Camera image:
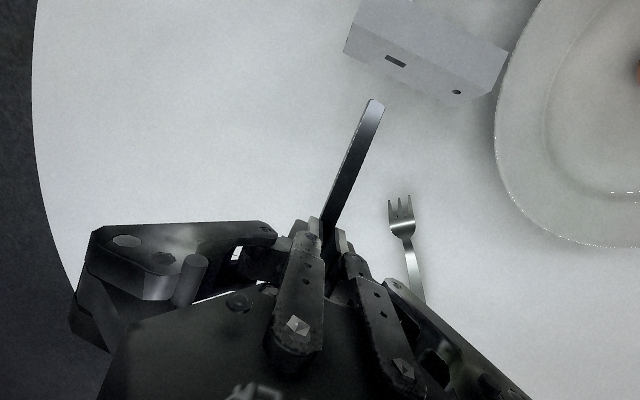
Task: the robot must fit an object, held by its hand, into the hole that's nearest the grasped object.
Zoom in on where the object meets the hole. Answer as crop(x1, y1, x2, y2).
crop(300, 40, 460, 200)
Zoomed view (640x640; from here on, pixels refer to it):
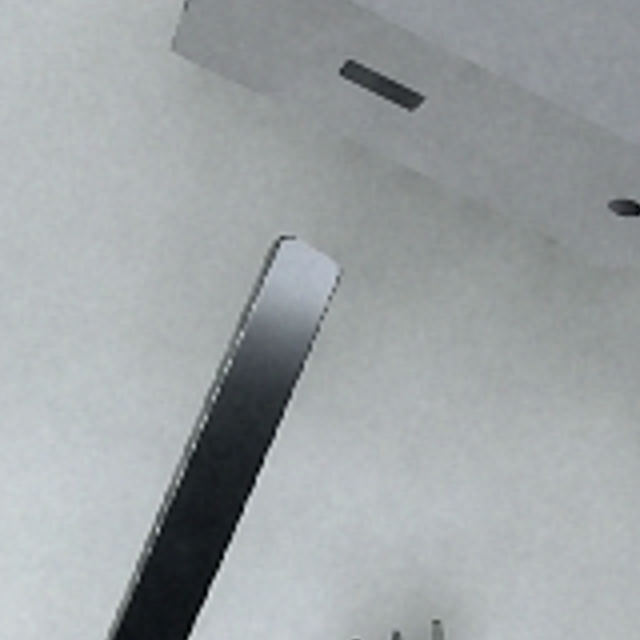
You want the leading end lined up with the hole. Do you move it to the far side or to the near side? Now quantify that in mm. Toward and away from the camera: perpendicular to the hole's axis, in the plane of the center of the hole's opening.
far side, 4 mm
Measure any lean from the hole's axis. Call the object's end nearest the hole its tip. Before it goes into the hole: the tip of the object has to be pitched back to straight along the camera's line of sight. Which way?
Toward the lens
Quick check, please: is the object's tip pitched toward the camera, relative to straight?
No
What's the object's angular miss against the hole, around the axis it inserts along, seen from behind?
11 degrees clockwise
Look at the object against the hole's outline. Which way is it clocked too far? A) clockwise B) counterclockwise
A
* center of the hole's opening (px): (381, 86)
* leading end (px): (309, 251)
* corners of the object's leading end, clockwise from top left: (274, 235), (283, 230), (345, 266), (334, 271)
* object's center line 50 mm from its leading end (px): (176, 562)
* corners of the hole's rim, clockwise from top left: (347, 58), (427, 98), (413, 113), (336, 74)
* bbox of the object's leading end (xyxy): [274, 230, 345, 271]
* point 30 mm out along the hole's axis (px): (300, 273)
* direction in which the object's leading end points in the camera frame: [0.40, -0.92, 0.00]
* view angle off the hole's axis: 62°
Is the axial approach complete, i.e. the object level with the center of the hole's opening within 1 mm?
no
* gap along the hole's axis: 28 mm
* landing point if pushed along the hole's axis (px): (386, 73)
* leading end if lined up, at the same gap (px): (306, 259)
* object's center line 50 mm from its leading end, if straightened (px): (174, 563)
